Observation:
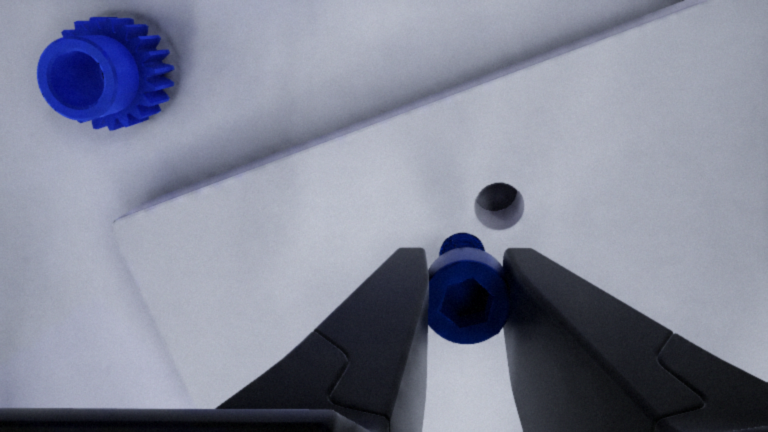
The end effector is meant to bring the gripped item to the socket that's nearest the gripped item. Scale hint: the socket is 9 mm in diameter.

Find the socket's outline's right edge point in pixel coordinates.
(523, 203)

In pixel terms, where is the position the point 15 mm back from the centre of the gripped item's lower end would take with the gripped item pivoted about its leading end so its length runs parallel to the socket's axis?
(463, 283)

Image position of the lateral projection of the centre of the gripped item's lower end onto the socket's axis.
(503, 221)

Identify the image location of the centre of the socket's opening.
(499, 206)

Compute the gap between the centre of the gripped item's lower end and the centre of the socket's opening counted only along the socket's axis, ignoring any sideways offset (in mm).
10.4

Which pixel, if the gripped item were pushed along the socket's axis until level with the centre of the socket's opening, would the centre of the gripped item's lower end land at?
(461, 236)

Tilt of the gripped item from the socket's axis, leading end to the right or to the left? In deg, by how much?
1 deg left

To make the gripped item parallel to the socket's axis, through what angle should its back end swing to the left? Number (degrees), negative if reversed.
1

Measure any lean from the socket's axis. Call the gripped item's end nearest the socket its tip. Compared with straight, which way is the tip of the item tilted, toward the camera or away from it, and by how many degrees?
Away from the camera, 4°

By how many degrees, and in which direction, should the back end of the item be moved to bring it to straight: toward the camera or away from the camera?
4°, away from the camera

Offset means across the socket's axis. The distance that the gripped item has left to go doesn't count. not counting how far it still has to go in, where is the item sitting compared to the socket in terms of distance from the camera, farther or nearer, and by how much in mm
farther, 5.0 mm

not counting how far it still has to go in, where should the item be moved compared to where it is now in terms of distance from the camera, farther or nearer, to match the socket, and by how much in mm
nearer, 5.0 mm

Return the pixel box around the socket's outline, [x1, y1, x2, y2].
[475, 183, 523, 229]

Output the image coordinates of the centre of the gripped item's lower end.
(462, 254)
